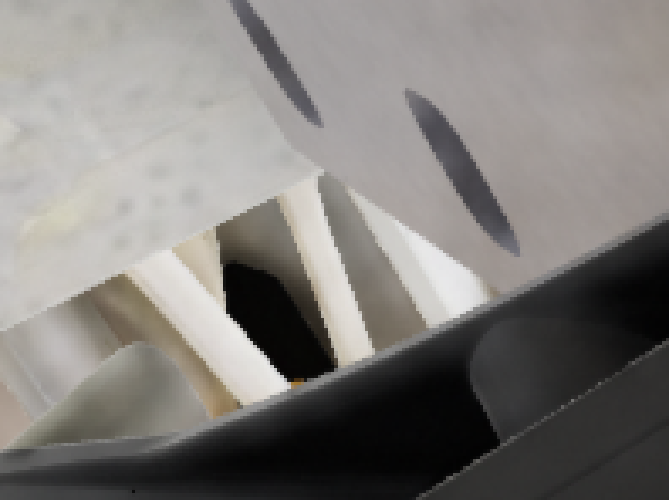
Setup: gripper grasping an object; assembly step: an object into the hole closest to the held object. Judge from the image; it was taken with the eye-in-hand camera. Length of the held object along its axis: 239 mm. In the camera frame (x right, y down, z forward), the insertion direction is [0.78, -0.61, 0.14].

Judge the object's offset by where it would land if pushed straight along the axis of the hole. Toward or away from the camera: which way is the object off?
Toward the camera
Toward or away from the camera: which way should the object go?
Away from the camera
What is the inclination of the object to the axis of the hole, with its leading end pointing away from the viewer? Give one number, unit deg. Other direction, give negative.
+8
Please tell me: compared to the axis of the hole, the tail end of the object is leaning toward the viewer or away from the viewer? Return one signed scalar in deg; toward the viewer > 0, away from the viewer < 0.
+8
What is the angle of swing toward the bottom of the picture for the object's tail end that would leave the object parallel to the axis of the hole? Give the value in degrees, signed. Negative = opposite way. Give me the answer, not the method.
-2
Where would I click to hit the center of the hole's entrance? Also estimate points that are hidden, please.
[463, 174]
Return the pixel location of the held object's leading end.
[193, 397]
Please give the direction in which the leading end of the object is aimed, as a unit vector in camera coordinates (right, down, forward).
[0.75, -0.61, 0.27]
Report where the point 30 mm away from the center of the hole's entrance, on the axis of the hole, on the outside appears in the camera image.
[231, 363]
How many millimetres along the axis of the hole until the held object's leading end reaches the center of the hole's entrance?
35 mm
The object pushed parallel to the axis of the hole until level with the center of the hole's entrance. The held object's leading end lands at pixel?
[479, 164]
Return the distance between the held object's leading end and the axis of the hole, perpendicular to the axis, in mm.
7
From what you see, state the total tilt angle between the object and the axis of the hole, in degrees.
8
